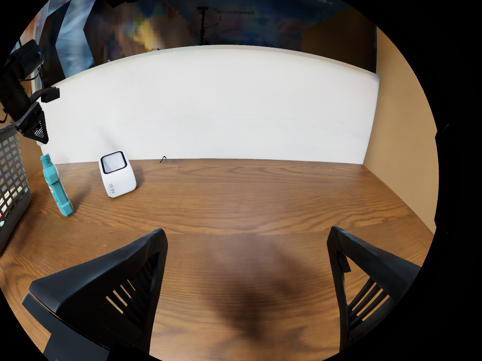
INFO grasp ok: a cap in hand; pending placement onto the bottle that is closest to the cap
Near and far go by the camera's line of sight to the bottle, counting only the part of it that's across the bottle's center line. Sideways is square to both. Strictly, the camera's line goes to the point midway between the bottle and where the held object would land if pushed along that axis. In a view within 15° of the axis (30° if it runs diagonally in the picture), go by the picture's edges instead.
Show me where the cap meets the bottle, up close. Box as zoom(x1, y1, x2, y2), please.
zoom(0, 110, 100, 210)
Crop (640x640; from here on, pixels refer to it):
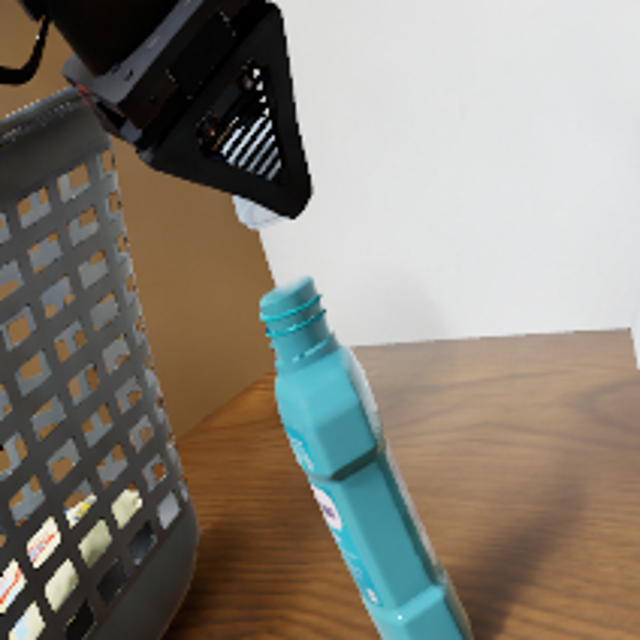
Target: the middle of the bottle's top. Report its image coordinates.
(285, 288)
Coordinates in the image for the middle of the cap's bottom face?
(277, 208)
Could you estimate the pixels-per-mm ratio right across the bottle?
2.3
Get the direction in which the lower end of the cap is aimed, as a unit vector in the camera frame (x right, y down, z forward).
[-0.24, 0.76, 0.60]
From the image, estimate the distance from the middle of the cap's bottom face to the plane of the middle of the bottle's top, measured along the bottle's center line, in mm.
30 mm
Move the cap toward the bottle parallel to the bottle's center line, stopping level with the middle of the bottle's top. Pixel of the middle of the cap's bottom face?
(298, 280)
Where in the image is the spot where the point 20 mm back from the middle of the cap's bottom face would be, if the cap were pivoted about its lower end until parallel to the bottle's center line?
(264, 158)
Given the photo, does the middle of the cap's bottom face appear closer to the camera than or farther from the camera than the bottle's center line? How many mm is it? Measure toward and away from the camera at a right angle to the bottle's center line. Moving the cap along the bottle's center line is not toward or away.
Unclear from this view: somewhere between 19 mm closer and 10 mm farther. I'd look again from closer, or from another side.
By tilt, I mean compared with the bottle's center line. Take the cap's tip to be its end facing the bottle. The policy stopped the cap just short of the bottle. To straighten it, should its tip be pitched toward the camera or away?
Its tip should be pitched toward the camera.
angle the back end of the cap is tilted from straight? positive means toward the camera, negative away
+14°
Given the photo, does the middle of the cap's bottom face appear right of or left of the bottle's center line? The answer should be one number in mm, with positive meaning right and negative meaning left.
6
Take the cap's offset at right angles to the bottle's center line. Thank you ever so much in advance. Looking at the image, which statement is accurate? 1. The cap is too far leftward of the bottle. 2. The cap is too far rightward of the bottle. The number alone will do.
2
